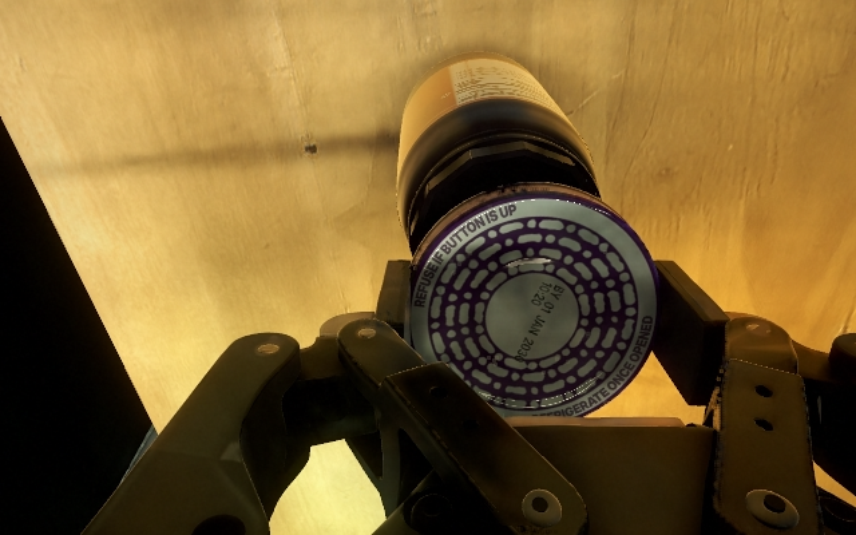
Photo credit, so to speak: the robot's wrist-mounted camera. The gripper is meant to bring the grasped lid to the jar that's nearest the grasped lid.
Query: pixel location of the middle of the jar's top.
[508, 243]
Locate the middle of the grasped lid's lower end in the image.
[527, 305]
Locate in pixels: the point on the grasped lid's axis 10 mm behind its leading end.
[533, 320]
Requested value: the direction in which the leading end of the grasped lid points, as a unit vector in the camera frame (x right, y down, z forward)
[0.00, -0.31, 0.95]
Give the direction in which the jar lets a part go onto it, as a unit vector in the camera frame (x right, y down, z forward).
[-0.01, -0.50, 0.87]
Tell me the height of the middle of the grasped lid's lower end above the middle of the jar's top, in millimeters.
27 mm
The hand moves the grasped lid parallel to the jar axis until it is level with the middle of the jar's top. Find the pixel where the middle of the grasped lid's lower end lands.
[512, 256]
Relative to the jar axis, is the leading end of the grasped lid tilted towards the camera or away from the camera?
away
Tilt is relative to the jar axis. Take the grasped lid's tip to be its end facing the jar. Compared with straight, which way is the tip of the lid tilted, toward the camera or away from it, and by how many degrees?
Away from the camera, 12°
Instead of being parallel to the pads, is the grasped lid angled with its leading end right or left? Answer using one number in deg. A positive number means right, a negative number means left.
+1
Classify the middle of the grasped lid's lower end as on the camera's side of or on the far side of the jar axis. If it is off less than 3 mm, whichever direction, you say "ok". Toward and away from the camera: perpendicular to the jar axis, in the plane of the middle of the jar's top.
far side
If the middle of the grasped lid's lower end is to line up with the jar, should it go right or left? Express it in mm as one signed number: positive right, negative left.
0
